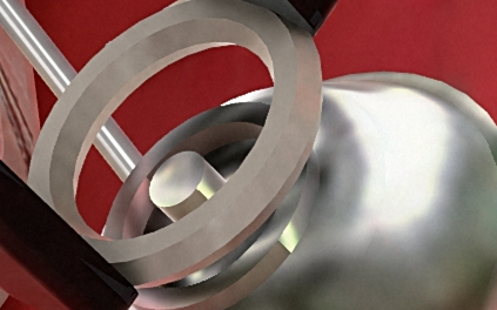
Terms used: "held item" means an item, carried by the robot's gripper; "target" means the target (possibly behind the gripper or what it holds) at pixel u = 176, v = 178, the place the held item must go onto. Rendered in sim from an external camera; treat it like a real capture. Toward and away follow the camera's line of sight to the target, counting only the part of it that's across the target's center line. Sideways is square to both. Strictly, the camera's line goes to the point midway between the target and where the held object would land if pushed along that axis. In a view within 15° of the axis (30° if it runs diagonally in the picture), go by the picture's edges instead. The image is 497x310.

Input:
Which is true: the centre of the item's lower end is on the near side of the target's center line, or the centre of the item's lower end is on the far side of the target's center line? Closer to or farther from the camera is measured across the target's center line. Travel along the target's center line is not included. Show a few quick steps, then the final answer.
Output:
Leading end at (185, 153), target at (176, 178)
Gap along the axis ≈ 3.8 mm
Pushed straight on, it lands at (203, 170)
Its miss has a component of 13.5 px to the near side
Scale that way ≈ 5.24 px/mm
Offset = 13.5 / 5.24 = 2.6 mm
Answer: near side
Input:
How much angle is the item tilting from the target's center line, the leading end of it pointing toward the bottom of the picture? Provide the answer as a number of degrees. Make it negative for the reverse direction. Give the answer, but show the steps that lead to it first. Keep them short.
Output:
Leading end at (185, 153)
10 mm back along its center line: (138, 105)
If it were straight, that would be at (137, 106)
The difference has a component of 1.7 px toward the top of the picture
At about 8.54 px/mm, that's 1.7 / 8.54 = 0.2 mm
Its rear end leans asin(0.2 / 10) = 1° that way, so its leading end points toward the bottom of the picture
Answer: +1
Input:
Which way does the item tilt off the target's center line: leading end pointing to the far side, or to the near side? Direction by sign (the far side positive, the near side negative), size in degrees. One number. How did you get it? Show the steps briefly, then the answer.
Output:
Leading end at (185, 153)
10 mm back along its center line: (138, 105)
If it were straight, that would be at (137, 106)
The difference has a component of 0.2 px to the near side
At about 5.21 px/mm, that's 0.2 / 5.21 = 0.0 mm
Its rear end leans asin(0.0 / 10) = 0° that way
Answer: 0
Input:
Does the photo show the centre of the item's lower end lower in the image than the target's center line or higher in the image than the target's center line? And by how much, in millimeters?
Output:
2.9 mm higher
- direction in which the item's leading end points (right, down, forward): [0.54, 0.53, 0.66]
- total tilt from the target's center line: 1°
